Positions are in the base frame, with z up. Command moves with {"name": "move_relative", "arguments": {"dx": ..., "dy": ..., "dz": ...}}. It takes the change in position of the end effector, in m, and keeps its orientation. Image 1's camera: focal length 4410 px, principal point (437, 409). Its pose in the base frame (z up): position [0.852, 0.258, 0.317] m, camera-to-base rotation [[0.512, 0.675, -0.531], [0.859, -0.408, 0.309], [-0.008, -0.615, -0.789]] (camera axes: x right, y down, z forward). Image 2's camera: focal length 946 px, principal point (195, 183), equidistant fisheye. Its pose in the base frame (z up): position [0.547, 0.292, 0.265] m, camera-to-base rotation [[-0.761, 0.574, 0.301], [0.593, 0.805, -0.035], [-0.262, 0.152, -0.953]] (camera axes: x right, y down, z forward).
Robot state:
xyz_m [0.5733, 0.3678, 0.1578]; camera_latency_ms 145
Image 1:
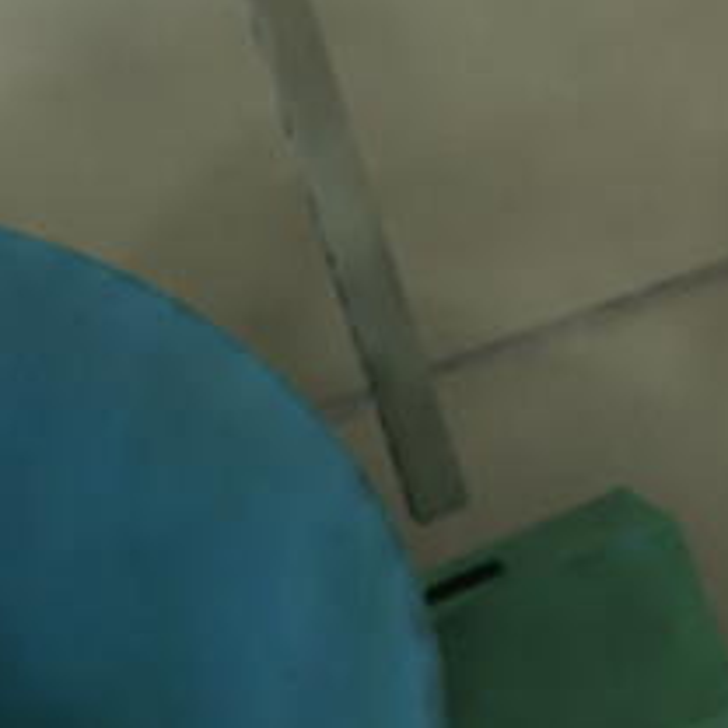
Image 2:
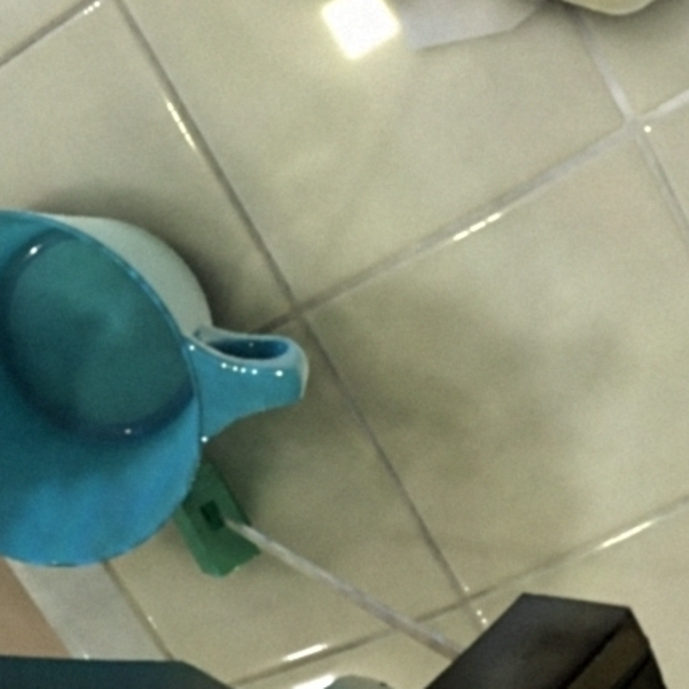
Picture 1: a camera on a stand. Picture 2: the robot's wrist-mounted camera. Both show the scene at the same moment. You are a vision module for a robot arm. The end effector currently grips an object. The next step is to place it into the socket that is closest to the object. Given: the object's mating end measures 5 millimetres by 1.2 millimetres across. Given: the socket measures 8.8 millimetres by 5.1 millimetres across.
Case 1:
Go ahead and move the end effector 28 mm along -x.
{"name": "move_relative", "arguments": {"dx": -0.0280, "dy": 0.0000, "dz": 0.0000}}
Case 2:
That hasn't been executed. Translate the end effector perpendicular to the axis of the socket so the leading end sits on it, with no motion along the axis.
{"name": "move_relative", "arguments": {"dx": 0.0006, "dy": -0.0015, "dz": 0.0006}}
